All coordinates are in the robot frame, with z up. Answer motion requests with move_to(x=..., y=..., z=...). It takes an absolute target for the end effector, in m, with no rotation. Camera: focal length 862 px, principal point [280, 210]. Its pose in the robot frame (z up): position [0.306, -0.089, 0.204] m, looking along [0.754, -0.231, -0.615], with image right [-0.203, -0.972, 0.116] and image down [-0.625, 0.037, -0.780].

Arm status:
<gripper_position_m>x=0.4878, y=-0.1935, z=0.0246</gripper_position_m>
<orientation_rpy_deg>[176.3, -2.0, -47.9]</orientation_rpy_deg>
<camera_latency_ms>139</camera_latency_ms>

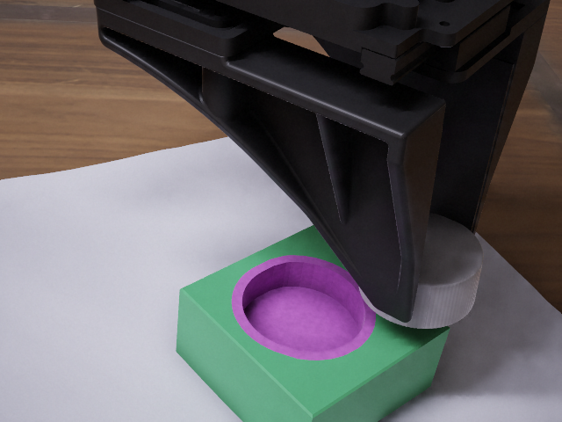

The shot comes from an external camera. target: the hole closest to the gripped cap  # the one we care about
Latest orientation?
[176.3, -2.0, -47.9]
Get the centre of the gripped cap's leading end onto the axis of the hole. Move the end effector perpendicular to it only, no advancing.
move_to(x=0.4934, y=-0.1580, z=0.0246)
